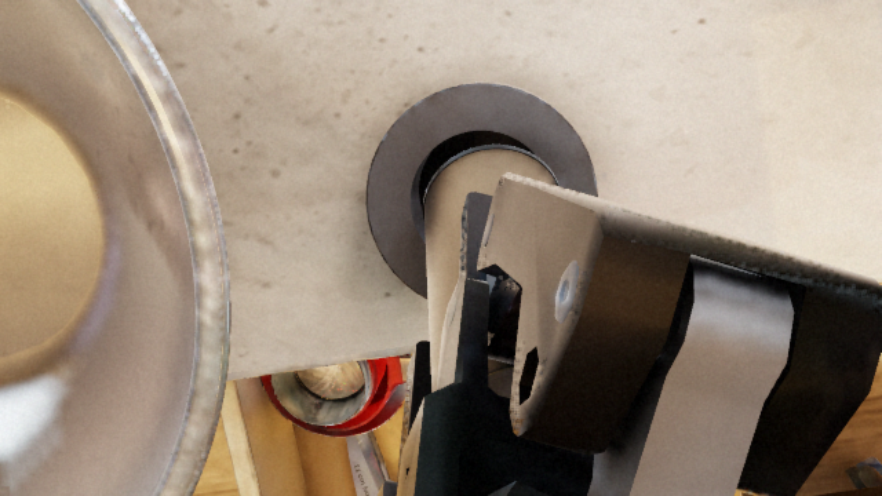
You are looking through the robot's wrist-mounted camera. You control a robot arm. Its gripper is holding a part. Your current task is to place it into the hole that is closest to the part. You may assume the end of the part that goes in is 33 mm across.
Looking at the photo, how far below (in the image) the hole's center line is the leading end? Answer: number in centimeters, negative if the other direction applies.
0.0

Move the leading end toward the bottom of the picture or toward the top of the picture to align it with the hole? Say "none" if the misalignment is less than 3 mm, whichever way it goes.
none

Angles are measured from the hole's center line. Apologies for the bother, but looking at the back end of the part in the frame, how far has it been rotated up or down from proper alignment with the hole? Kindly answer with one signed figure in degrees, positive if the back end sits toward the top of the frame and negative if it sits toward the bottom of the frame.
-21°

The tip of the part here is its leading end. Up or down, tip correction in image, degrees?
Down 21°

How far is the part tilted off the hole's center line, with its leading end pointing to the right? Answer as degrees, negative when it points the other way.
-7

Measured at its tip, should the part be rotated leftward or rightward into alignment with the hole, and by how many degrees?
Rightward, 7°
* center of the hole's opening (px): [480, 201]
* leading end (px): [492, 206]
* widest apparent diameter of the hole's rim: 142 px
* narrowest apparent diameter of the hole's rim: 138 px
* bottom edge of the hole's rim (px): [480, 270]
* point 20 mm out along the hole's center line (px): [477, 213]
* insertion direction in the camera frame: [0.08, -0.18, 0.98]
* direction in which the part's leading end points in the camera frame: [-0.04, -0.52, 0.85]

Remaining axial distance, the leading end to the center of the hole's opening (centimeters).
Hard to tell when looking along the axis: about 0 to 2.3 cm. A look from the side would help.
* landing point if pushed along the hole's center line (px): [492, 202]
